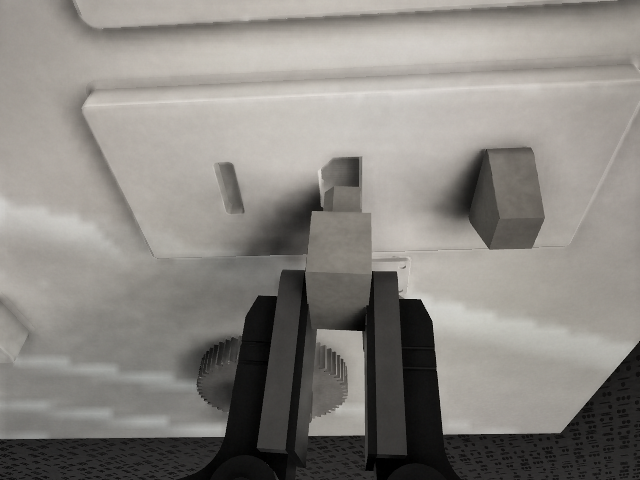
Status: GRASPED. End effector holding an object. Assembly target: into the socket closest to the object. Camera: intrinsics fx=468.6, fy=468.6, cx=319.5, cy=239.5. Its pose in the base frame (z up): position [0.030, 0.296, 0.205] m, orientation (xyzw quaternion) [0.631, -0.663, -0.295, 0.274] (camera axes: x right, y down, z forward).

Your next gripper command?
Tilt the object's back end 3° right, pivoting on its leading end. Move the object 2.2 mm closer to the camera. Then push it straight in.
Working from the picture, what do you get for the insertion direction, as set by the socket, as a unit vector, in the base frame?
[0.00, 0.00, -1.00]
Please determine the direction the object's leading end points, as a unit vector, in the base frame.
[0.03, -0.06, -1.00]
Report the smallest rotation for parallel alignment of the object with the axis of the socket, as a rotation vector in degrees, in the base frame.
[3, 2, 0]
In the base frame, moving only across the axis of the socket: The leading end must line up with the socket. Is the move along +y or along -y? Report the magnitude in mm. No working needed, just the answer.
0.2 mm +y
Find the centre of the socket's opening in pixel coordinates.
(340, 188)
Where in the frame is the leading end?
(342, 211)
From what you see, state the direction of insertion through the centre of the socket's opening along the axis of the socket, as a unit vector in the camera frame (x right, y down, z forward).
[0.01, -0.74, 0.68]
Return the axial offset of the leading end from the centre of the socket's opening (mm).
5.8
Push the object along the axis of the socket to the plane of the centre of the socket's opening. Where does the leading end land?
(341, 195)
